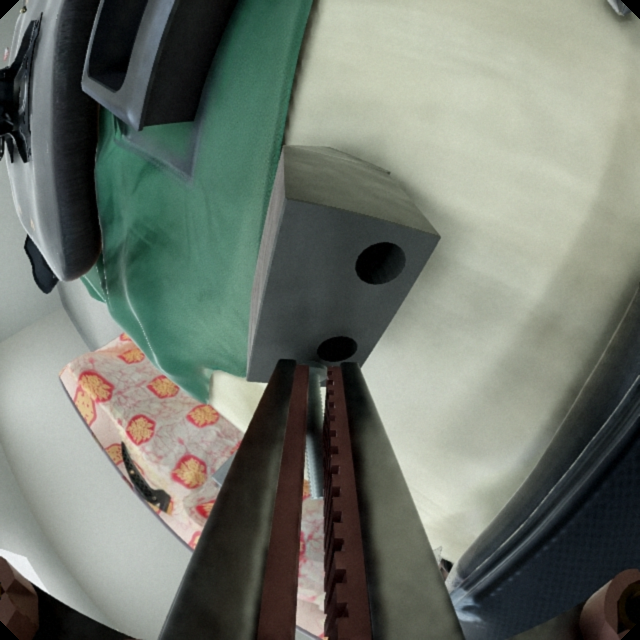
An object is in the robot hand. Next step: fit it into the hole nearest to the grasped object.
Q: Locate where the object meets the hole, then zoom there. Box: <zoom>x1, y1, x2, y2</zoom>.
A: <zoom>210, 300, 450, 540</zoom>
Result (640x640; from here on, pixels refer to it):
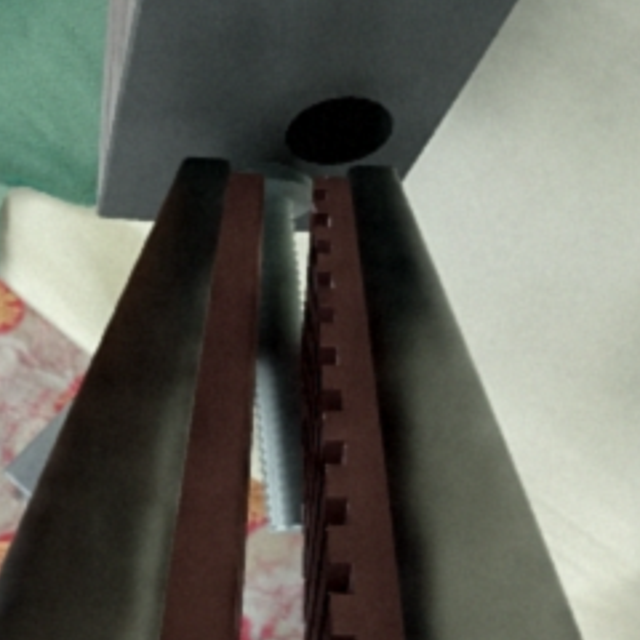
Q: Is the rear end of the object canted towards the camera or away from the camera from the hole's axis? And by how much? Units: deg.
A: away, 7°
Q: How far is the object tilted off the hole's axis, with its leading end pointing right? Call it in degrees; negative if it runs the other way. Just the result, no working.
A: 1
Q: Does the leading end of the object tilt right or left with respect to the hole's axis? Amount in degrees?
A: right, 1°
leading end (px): (261, 175)
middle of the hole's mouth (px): (340, 132)
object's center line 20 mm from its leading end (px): (279, 353)
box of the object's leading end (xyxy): [215, 153, 306, 196]
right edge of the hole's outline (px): (394, 124)
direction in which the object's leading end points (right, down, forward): [-0.11, -0.80, 0.59]
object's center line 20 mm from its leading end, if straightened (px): (280, 345)
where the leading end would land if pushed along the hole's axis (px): (258, 153)
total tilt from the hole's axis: 7°
